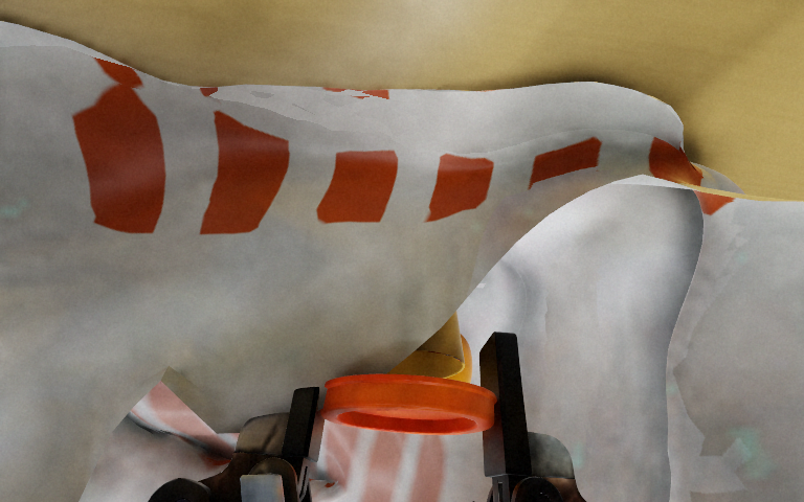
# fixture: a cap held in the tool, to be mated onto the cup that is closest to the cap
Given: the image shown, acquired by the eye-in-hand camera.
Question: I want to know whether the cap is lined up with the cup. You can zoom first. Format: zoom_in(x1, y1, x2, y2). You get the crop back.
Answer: zoom_in(230, 160, 560, 490)
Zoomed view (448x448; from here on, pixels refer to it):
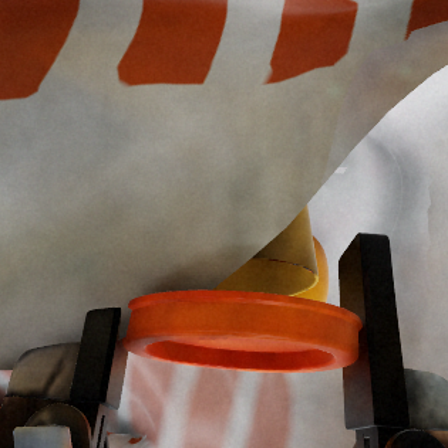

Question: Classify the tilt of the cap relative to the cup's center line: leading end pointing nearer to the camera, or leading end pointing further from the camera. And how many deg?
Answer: 0°

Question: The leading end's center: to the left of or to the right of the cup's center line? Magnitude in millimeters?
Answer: 2.1 mm right

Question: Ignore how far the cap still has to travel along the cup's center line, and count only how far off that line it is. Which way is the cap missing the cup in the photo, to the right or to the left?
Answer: It's missing it to the right.

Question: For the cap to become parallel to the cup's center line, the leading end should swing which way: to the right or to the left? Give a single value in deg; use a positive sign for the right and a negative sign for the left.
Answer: -4

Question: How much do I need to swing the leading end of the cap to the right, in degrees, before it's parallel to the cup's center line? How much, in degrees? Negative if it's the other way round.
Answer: -4

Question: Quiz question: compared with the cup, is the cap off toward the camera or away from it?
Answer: Toward it

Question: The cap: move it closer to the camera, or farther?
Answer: Farther
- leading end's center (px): (241, 318)
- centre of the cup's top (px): (231, 284)
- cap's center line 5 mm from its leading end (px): (240, 342)
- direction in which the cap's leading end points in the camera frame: [0.04, -0.85, 0.53]
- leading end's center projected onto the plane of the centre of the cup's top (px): (239, 263)
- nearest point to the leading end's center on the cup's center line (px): (232, 333)
